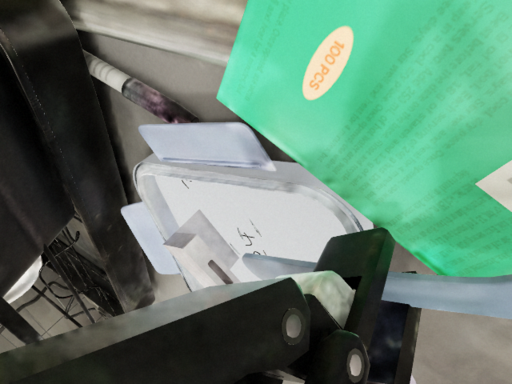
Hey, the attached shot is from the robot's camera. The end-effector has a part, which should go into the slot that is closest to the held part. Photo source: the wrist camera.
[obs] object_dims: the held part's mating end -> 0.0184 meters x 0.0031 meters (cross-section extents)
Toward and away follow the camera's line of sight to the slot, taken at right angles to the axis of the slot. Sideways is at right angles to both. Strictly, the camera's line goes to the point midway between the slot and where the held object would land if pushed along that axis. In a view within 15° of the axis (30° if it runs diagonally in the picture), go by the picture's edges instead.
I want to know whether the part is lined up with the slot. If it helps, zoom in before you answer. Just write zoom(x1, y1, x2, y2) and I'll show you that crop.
zoom(200, 180, 340, 320)
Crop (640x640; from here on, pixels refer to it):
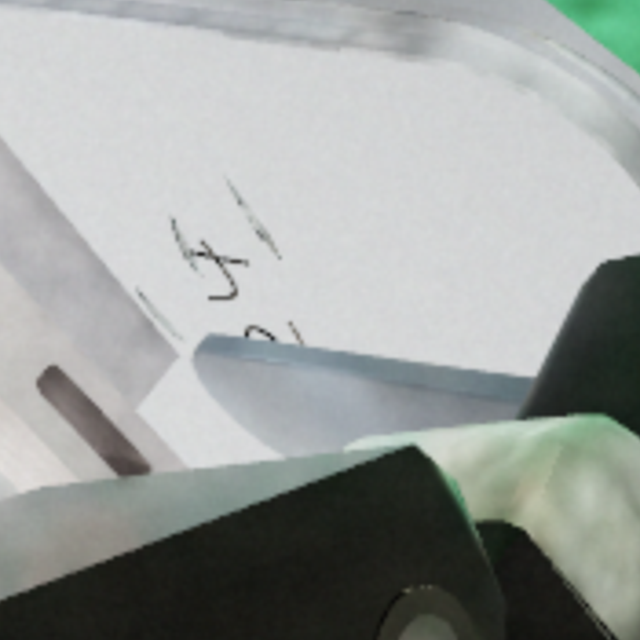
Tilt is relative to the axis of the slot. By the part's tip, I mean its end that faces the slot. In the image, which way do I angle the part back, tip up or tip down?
Tip up
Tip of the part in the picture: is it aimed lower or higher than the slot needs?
lower
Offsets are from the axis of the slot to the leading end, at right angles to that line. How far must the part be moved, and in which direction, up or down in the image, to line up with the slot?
7.1 mm down
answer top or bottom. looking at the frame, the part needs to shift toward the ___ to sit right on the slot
bottom
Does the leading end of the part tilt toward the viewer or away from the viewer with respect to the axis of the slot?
toward
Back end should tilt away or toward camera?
toward
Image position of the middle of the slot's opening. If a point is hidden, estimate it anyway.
(94, 427)
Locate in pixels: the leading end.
(223, 396)
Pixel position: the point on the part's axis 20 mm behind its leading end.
(339, 409)
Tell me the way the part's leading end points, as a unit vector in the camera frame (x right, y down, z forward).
[-0.56, 0.12, 0.82]
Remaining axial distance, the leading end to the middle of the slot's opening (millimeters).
31.6 mm
